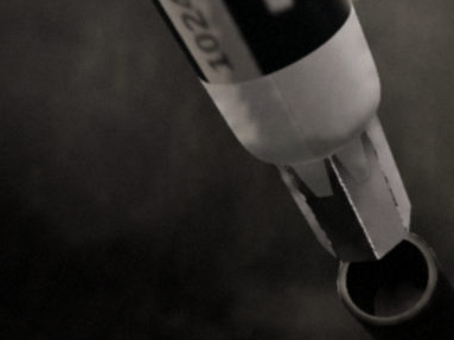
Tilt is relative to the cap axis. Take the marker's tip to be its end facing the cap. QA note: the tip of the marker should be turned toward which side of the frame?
Left

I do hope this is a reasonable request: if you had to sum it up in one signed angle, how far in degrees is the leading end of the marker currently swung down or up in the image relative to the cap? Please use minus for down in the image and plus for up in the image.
-16°

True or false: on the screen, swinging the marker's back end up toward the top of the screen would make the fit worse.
True

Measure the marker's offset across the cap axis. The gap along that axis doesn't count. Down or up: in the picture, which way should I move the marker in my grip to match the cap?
down
